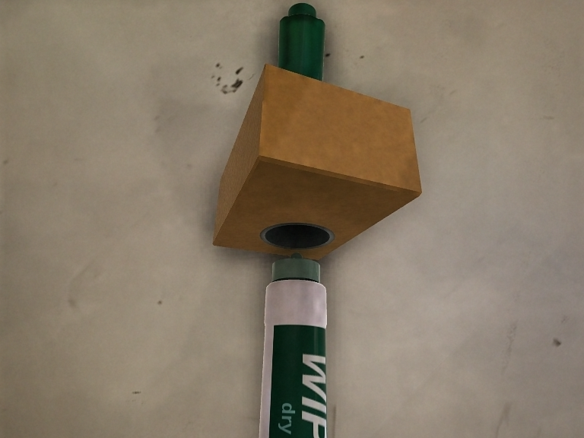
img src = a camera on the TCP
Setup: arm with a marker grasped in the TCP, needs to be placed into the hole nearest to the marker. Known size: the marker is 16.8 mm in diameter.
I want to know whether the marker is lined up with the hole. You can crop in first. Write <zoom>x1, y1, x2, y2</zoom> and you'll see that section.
<zoom>140, 108, 470, 438</zoom>
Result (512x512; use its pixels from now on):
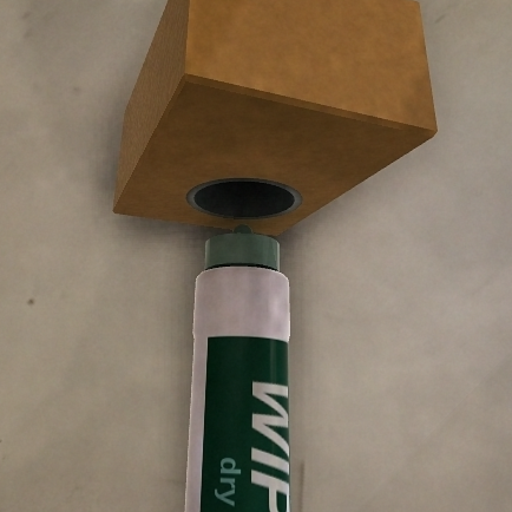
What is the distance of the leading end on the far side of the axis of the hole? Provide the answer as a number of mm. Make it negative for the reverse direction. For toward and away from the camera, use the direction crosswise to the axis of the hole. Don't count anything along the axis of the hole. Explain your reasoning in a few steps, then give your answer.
Leading end at (242, 224), hole at (244, 200)
Gap along the axis ≈ 1.3 mm
Pushed straight in, it lands at (242, 218)
Its miss has a component of 17.5 px to the far side
Scale that way ≈ 1.87 px/mm
Offset = 17.5 / 1.87 = 9.4 mm
Final answer: +9.4
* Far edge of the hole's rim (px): (243, 217)
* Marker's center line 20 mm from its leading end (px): (240, 334)
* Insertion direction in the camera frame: [0.02, -0.92, 0.40]
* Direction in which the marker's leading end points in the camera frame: [0.02, -0.91, 0.42]
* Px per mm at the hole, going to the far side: 2.0
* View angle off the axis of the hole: 69 deg
